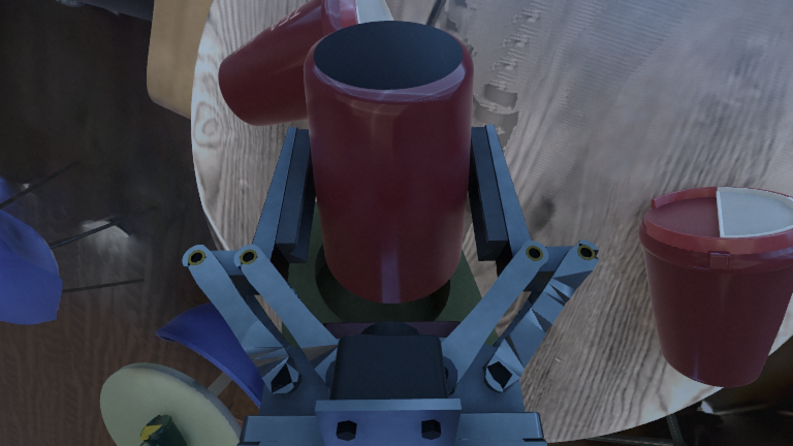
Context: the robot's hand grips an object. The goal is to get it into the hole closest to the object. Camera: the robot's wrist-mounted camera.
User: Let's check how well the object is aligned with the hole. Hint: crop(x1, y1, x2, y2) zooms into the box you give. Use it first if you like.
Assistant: crop(130, 0, 550, 420)
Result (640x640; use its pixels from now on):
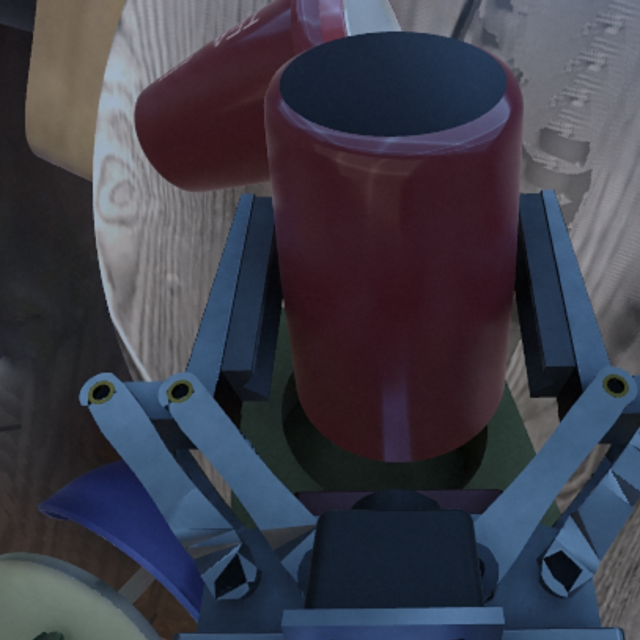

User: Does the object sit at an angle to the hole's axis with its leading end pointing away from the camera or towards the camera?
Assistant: Away

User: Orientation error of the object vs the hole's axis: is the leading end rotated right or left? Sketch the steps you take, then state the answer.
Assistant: Leading end at [400, 365]
50 mm back along its center line: [398, 275]
If it were straight, that would be at [433, 274]
The difference has a component of 32.1 px left
At about 3.05 px/mm, that's 32.1 / 3.05 = 10.5 mm
Its rear end leans asin(10.5 / 50) = 12° that way, so its leading end points right
Final answer: Right

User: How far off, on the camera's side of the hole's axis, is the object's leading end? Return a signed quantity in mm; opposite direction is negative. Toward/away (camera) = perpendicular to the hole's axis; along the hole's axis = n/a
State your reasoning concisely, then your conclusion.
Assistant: Leading end at [400, 365], hole at [388, 410]
Gap along the axis ≈ 21.4 mm
Pushed straight in, it lands at [389, 395]
Its miss has a component of 14.9 px away from the camera
Scale that way ≈ 1.92 px/mm
Offset = 14.9 / 1.92 = 7.8 mm
Final answer: -7.8

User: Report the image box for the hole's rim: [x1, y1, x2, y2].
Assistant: [281, 331, 487, 512]

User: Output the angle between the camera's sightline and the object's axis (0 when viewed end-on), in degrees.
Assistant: 36

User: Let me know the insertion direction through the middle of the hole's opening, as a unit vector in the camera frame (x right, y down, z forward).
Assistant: [-0.22, 0.64, 0.73]
